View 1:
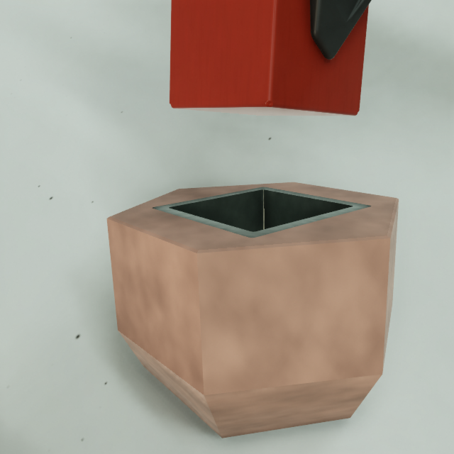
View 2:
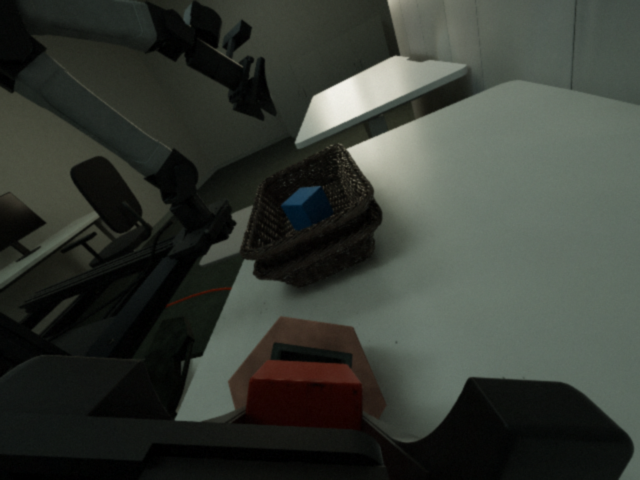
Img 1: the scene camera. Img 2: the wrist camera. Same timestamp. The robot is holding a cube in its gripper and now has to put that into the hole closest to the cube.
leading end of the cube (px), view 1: (263, 112)
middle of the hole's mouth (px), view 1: (259, 206)
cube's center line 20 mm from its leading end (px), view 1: (266, 55)
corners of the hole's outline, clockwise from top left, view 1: (167, 207), (262, 189), (354, 206), (253, 232)
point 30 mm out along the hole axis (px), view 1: (257, 127)
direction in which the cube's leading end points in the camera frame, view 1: [-0.04, 0.98, 0.19]
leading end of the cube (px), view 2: (304, 407)
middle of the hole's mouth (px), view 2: (306, 393)
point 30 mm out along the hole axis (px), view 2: (306, 401)
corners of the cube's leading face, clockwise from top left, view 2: (266, 359), (348, 363), (345, 460), (257, 456)
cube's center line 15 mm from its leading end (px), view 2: (304, 417)
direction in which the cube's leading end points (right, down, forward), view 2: [-0.03, 0.26, 0.96]
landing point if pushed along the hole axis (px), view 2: (305, 397)
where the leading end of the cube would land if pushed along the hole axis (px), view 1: (264, 206)
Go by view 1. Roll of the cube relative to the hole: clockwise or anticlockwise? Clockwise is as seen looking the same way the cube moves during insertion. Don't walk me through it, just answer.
anticlockwise
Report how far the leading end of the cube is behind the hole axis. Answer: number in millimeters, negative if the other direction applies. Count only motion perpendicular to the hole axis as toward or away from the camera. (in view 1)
1
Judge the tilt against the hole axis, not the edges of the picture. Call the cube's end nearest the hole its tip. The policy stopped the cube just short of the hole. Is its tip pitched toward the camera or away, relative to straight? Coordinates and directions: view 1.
Its tip is pitched toward the camera.
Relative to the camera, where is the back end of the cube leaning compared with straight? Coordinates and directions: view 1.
Away from the camera
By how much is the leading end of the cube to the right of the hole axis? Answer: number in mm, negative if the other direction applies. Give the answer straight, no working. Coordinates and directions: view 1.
2
